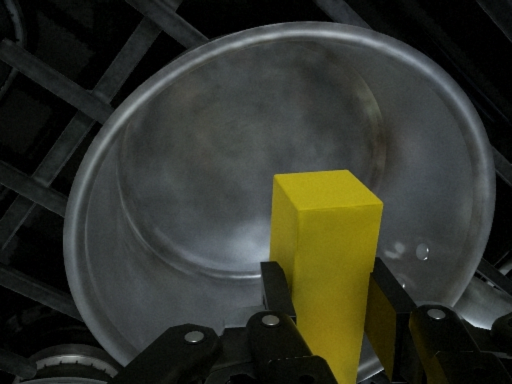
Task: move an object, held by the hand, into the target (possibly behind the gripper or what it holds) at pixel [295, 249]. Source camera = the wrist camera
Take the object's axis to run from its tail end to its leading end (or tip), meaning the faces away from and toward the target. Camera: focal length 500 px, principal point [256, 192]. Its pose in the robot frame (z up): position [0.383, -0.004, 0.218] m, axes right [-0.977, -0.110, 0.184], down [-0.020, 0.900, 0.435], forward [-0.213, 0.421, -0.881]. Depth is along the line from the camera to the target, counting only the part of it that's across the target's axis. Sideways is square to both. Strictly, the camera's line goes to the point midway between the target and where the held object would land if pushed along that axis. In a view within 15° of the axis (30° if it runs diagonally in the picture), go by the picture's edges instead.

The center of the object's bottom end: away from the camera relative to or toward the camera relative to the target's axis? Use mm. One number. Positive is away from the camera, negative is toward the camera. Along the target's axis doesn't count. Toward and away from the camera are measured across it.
9.5
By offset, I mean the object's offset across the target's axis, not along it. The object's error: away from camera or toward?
Away from the camera.
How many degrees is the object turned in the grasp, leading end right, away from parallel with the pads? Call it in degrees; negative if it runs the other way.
-11
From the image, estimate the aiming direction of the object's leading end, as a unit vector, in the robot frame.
[0.06, 0.03, -1.00]
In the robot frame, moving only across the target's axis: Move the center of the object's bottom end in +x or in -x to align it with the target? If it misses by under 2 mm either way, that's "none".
+x
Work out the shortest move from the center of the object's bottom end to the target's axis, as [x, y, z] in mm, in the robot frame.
[3.2, -9.1, 0.0]
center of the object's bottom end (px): [302, 274]
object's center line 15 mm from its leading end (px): [316, 299]
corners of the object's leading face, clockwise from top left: [273, 173], [348, 168], [326, 355], [263, 365]
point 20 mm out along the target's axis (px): [311, 282]
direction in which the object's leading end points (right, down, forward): [-0.24, -0.41, 0.88]
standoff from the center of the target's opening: 2.7 mm
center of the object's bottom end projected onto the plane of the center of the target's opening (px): [300, 270]
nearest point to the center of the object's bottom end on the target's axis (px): [297, 253]
